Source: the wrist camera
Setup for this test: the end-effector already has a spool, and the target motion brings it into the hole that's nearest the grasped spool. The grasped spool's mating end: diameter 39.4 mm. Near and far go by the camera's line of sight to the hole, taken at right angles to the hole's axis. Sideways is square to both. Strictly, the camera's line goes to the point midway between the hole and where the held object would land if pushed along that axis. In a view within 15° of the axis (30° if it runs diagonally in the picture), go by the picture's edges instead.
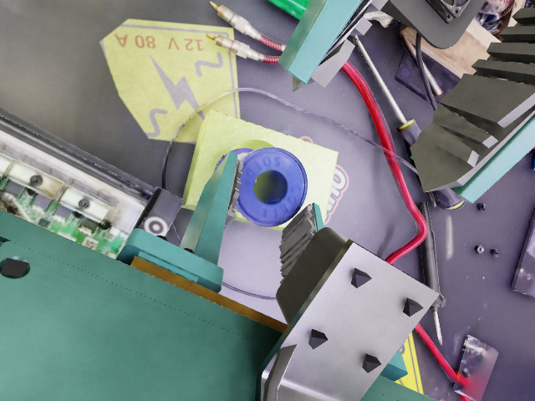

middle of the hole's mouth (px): (256, 170)
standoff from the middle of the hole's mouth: 8.7 mm
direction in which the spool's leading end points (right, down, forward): [-0.31, -0.15, 0.94]
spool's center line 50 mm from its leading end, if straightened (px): (270, 166)
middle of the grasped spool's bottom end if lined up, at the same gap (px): (260, 168)
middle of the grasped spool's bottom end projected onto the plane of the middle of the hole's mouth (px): (240, 180)
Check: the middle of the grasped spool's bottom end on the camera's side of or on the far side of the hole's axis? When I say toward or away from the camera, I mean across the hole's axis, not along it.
camera's side
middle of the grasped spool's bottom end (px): (244, 178)
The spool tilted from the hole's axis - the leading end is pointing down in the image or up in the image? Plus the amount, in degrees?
up, 11 deg
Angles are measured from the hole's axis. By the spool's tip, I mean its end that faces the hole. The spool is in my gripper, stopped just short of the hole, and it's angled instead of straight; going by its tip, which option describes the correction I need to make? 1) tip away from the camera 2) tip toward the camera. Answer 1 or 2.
2
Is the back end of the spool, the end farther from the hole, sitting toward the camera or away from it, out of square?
Toward the camera
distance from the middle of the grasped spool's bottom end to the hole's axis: 13.3 mm
